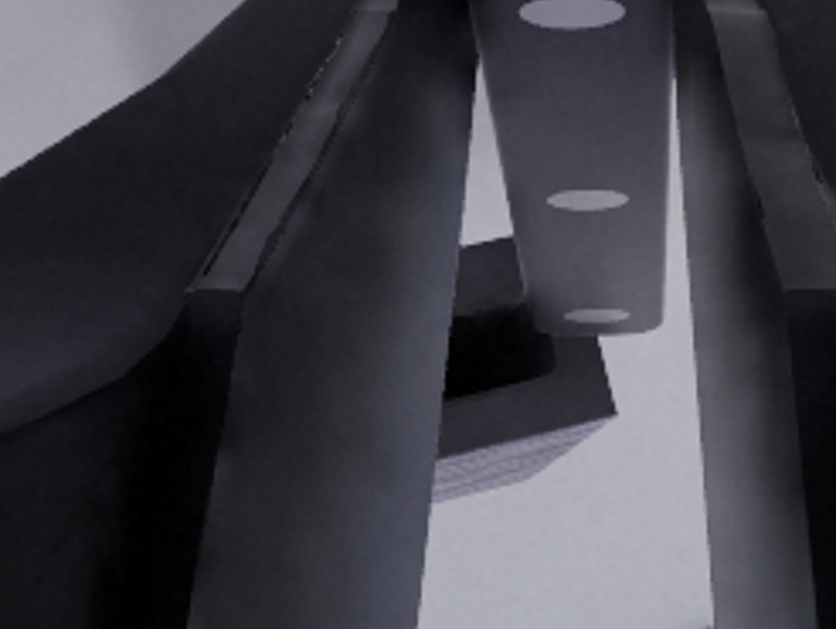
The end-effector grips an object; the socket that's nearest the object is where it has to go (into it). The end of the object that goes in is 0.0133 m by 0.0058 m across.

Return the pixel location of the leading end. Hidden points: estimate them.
(597, 310)

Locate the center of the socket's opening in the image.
(472, 346)

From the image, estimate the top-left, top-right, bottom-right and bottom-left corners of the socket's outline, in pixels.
(385, 320), (538, 284), (560, 373), (404, 410)

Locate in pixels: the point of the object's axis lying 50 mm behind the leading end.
(589, 189)

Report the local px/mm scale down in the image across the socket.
9.8

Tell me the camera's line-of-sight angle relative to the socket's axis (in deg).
13°

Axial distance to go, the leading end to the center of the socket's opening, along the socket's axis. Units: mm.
Can't tell exactly when looking along the axis: about 7 to 33 mm. A look from the side would help.

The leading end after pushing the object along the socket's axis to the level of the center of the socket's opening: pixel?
(572, 334)

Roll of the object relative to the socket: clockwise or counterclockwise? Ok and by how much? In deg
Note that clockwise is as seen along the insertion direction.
Clockwise, 14°

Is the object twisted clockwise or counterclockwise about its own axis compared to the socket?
Clockwise

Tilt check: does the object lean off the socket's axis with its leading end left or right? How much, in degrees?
Right, 12°

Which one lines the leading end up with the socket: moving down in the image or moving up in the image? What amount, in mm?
Down, 1.6 mm

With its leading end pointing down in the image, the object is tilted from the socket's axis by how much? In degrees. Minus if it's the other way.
0
